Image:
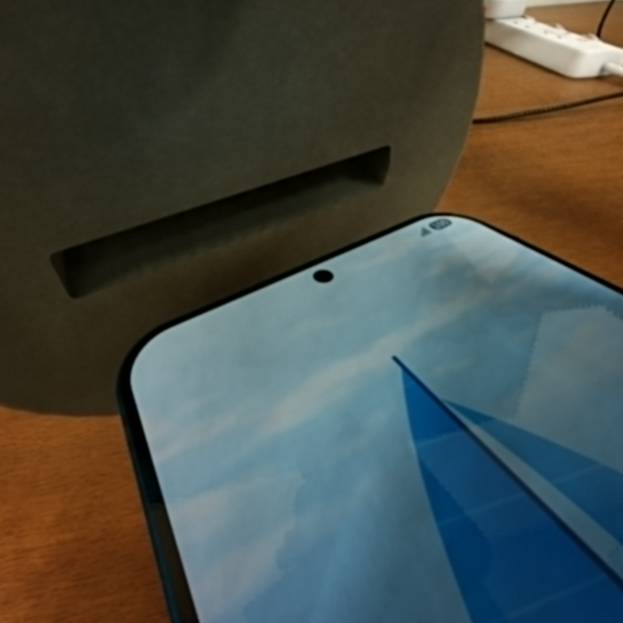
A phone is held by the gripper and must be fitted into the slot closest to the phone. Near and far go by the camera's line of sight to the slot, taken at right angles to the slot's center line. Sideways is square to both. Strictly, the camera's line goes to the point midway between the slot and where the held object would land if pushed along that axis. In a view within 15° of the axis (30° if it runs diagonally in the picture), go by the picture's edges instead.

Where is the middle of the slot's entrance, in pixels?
(249, 213)

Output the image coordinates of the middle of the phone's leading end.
(309, 273)

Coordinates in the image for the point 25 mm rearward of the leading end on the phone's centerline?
(401, 363)

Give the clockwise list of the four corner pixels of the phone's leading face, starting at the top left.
(145, 323), (431, 207), (426, 238), (157, 356)

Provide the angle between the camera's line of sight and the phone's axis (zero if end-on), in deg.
49

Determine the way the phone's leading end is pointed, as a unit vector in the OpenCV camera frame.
[-0.46, -0.46, 0.76]

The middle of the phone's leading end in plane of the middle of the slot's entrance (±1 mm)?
No

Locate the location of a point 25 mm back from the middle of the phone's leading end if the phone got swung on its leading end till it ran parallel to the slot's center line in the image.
(397, 375)

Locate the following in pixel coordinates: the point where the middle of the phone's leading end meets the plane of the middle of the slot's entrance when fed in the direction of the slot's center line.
(262, 218)

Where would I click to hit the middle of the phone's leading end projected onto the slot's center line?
(296, 269)

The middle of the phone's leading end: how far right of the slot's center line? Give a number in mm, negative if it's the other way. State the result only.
1.4

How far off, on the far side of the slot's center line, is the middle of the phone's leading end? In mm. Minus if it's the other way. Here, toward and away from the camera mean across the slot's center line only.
3.8

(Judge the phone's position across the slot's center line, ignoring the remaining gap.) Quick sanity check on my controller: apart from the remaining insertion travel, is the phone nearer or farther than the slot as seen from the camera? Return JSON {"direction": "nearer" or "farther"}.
{"direction": "farther"}

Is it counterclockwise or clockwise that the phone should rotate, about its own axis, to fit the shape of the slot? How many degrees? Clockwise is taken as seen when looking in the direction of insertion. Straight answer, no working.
1° counterclockwise

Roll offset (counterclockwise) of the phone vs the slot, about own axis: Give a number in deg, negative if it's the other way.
-1

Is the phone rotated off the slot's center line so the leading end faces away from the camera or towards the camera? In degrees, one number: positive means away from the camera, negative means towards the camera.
6

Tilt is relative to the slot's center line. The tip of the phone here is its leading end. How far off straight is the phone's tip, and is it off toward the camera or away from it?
6°, away from the camera

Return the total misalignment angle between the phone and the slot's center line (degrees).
7
